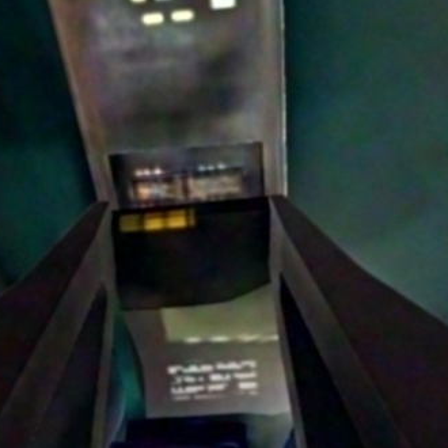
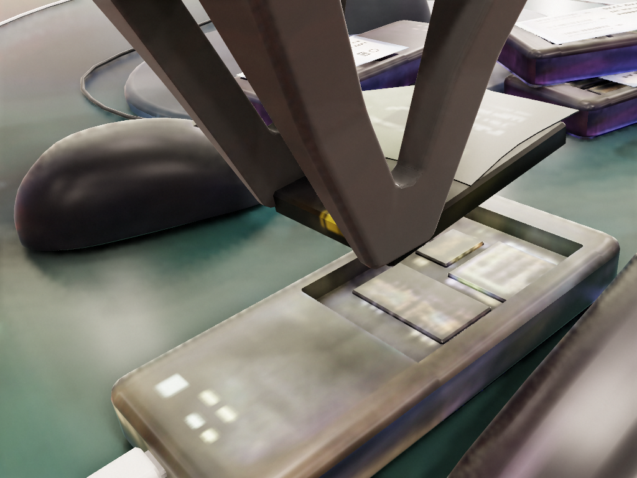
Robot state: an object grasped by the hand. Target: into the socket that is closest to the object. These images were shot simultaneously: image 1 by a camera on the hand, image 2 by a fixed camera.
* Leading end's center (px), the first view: x=201, y=297
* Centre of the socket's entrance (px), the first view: x=195, y=232
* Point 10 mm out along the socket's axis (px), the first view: x=196, y=263
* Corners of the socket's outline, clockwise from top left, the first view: x=105, y=154, x=263, y=140, x=270, y=298, x=140, y=307
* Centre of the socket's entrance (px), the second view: x=443, y=267
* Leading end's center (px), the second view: x=421, y=179
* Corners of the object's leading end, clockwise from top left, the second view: x=274, y=213, x=442, y=113, x=567, y=144, x=392, y=270
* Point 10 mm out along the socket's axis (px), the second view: x=442, y=229
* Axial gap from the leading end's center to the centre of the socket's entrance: 23.9 mm
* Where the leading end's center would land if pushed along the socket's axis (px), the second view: x=425, y=274
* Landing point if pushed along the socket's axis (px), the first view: x=198, y=218
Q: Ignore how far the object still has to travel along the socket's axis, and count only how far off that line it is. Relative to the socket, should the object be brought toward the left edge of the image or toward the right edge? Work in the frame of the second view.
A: It should be brought toward the right edge.
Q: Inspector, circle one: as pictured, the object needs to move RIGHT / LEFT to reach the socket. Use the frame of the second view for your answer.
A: Right
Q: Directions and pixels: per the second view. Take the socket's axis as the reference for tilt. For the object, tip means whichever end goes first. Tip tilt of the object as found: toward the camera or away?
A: As found, the tip is tilted 3.8° away from the camera.
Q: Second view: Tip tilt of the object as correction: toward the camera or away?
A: As correction, the tip should be tilted 3.8° toward the camera.
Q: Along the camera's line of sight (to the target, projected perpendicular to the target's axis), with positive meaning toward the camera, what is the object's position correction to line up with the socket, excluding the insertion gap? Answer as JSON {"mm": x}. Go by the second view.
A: {"mm": -2.8}
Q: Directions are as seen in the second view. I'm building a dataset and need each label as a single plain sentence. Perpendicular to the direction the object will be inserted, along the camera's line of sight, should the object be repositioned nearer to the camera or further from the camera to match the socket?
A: It should be repositioned further from the camera.
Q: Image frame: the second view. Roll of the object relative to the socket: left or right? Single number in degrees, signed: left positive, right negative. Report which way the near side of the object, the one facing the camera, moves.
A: -0.7
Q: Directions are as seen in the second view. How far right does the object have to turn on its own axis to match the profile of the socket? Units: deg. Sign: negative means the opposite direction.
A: -0.7
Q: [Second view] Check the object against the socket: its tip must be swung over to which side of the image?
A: Left
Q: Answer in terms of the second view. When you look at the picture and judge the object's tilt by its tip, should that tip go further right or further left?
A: The tip should go further left.
